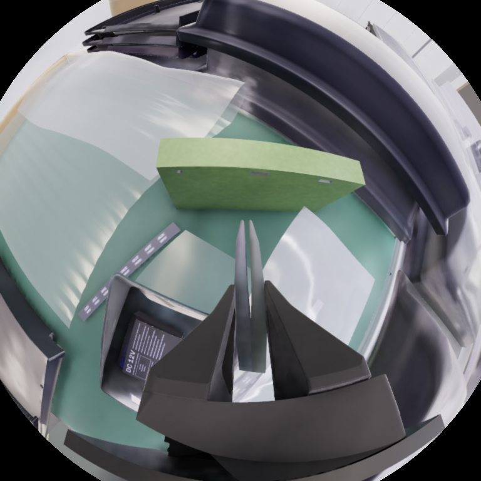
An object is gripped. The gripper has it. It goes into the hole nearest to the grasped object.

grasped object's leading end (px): [246, 219]
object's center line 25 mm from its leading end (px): [248, 257]
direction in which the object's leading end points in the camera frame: [-0.04, -0.98, 0.17]
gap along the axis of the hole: 34 mm
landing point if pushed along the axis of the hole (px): [244, 173]
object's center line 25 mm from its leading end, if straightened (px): [247, 257]

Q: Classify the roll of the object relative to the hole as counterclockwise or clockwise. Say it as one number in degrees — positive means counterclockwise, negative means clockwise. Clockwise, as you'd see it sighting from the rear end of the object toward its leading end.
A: +23

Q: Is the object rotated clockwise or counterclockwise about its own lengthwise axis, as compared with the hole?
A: counterclockwise

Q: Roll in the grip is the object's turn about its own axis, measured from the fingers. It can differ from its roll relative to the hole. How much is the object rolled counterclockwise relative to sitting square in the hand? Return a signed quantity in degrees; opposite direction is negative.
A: +11

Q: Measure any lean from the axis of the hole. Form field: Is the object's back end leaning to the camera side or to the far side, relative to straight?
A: The back end leans 2° to the camera side.

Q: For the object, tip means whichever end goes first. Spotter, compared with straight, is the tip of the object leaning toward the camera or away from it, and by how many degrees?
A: Away from the camera, 2°

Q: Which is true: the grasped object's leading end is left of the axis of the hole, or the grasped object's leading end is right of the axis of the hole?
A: left

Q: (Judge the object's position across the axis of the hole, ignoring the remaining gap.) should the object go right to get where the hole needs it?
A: yes

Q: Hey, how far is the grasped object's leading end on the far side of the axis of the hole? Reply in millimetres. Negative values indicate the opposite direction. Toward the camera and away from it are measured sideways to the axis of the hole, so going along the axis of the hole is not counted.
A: -2
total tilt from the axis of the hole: 2 deg
